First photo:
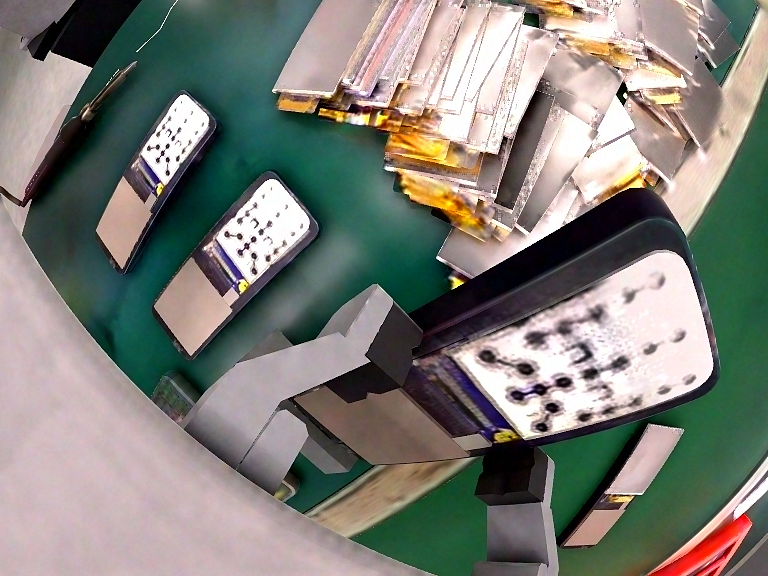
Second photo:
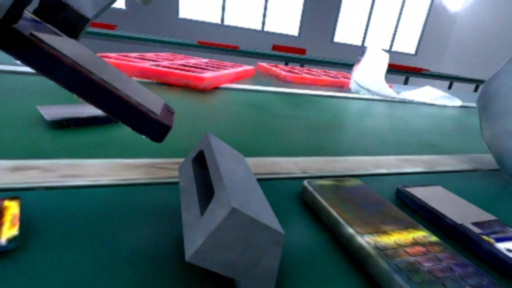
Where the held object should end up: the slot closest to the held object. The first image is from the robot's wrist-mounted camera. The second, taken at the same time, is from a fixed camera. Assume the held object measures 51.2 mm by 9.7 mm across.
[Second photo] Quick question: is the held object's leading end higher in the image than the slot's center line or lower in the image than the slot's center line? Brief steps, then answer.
Leading end at (170, 125), slot at (201, 176)
Gap along the axis ≈ 26.4 mm
Pushed straight in, it lands at (213, 152)
Its miss has a component of 26.8 px toward the top of the picture
Scale that way ≈ 1.97 px/mm
Offset = 26.8 / 1.97 = 13.6 mm
Answer: Higher
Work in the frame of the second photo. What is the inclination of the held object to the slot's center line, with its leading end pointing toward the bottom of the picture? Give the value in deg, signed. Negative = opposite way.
+1
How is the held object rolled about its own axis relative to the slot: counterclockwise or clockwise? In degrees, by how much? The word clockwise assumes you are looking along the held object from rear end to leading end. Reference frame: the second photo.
5° counterclockwise
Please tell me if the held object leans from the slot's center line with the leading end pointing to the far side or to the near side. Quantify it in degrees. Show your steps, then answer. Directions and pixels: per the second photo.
If it were straight, the held object would be seen about 78° from end-on
It's seen about 85° from end-on
Its rear end leans 85 - 78 = 7° to the far side, so its leading end points to the near side
Answer: 7° to the near side
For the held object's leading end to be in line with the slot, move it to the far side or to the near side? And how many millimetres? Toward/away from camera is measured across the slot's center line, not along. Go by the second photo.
4.1 mm to the near side
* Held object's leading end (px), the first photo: (328, 424)
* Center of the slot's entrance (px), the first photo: (307, 404)
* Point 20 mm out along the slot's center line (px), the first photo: (323, 395)
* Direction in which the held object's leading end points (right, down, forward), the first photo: [-0.63, 0.42, 0.66]
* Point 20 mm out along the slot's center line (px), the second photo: (167, 157)
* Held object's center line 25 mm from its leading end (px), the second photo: (121, 93)
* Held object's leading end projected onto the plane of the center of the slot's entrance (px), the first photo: (306, 433)
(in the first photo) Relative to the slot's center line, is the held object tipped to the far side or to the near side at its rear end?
Far side
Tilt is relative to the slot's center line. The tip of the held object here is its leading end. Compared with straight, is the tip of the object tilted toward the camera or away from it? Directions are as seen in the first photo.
The tip is tilted 4° toward the camera.
